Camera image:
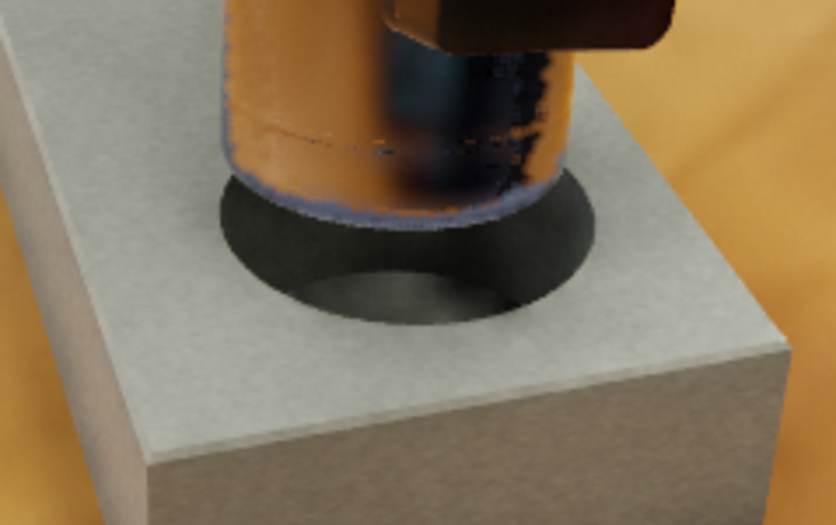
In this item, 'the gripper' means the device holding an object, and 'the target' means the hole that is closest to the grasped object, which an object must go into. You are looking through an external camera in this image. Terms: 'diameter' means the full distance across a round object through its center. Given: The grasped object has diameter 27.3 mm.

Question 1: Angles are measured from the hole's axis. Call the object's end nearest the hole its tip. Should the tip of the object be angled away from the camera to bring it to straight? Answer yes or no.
yes
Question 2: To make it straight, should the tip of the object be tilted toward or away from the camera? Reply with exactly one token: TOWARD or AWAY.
AWAY
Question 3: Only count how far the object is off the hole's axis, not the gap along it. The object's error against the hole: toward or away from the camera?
Toward
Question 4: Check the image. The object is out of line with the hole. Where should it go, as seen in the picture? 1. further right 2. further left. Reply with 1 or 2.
1
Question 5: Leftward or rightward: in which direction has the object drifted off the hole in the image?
Leftward
